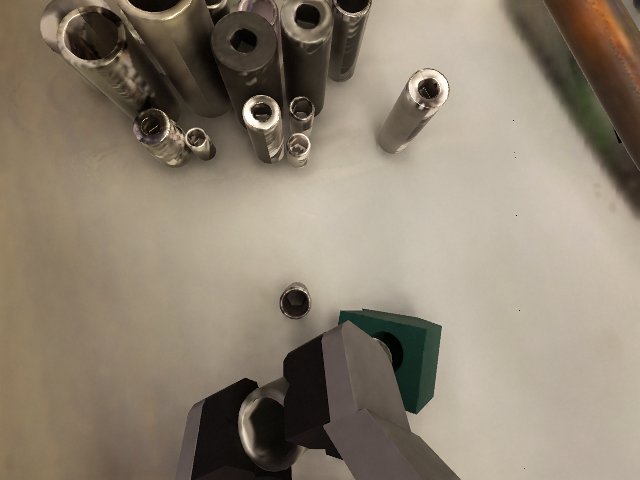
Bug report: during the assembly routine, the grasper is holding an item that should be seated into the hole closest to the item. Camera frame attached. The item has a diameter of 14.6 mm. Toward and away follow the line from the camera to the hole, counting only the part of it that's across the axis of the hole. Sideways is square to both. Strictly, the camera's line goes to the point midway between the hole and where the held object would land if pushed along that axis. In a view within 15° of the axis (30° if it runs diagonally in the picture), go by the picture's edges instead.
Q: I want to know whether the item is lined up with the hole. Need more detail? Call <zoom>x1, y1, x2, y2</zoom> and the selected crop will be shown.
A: <zoom>310, 280, 440, 410</zoom>
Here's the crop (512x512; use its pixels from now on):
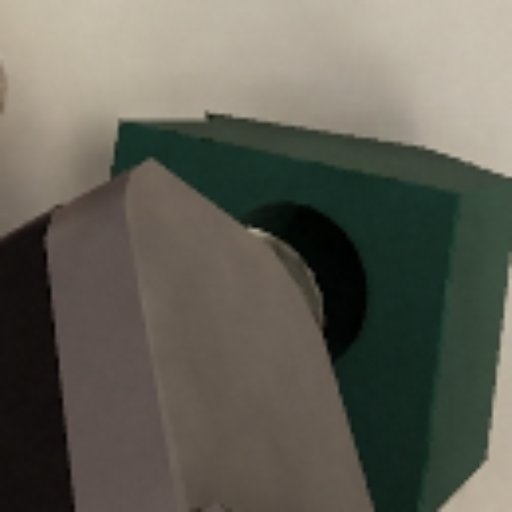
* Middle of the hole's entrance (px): (288, 286)
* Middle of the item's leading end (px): (247, 309)
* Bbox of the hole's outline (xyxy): [212, 201, 368, 372]
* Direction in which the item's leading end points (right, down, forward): [0.44, 0.11, 0.89]
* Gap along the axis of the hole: 23.7 mm
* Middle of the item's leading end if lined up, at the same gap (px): (201, 313)
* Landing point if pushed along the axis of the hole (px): (328, 281)
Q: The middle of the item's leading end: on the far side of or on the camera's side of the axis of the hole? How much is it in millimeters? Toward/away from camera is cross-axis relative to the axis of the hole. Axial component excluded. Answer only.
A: 4.4 mm to the camera's side
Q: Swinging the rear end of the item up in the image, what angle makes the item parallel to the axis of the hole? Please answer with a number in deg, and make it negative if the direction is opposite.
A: +5
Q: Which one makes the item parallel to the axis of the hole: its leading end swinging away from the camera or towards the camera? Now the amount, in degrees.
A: 1 degree towards
